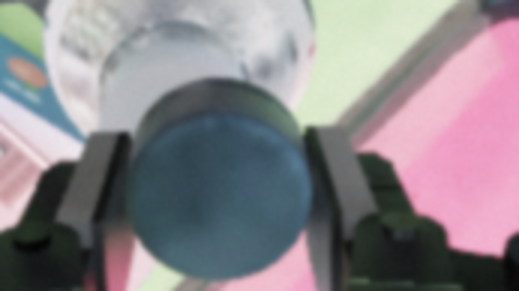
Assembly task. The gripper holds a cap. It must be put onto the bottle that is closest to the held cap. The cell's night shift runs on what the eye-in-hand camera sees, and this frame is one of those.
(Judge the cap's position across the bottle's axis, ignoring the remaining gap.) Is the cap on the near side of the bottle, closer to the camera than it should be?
No
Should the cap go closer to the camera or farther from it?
Closer
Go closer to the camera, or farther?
Closer.
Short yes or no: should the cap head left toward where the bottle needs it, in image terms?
Yes
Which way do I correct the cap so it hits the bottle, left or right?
left
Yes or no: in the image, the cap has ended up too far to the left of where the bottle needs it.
No
